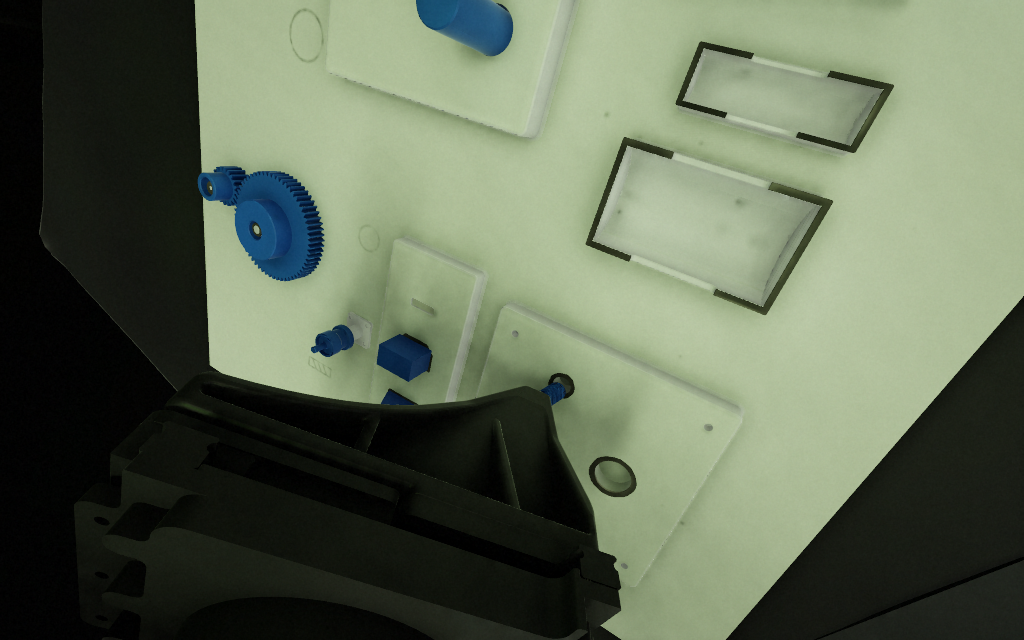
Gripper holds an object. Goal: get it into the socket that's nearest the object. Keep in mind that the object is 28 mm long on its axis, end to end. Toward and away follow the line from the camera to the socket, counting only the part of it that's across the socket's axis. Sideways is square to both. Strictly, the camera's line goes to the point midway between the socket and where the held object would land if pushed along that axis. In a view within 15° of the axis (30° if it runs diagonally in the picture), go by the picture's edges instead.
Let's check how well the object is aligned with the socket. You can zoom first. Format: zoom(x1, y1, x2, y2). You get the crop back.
zoom(510, 340, 610, 440)
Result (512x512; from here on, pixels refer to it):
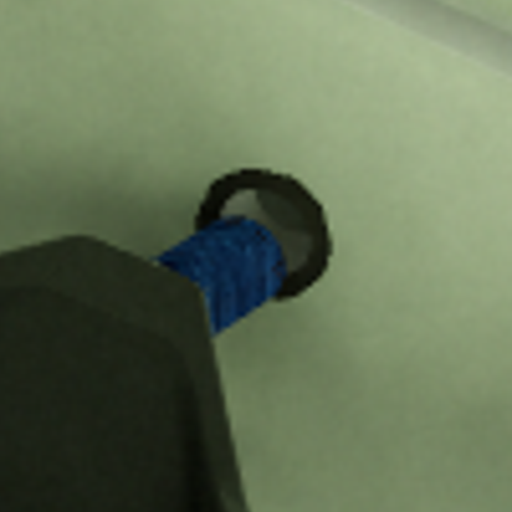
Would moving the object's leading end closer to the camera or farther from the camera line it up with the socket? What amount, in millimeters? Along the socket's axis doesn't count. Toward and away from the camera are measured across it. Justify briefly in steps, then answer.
Leading end at [244, 259], socket at [263, 234]
Gap along the axis ≈ 1.1 mm
Pushed straight in, it lands at [248, 254]
Its miss has a component of 24.7 px farther from the camera
Scale that way ≈ 9.36 px/mm
Offset = 24.7 / 9.36 = 2.6 mm
So: 2.6 mm closer
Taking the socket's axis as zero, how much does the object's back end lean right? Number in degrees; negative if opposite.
-10
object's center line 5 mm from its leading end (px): [216, 277]
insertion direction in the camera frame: [0.43, -0.29, 0.85]
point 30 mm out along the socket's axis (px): [135, 397]
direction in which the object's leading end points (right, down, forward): [0.57, -0.18, 0.80]
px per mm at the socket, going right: 11.3
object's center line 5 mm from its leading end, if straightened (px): [224, 283]
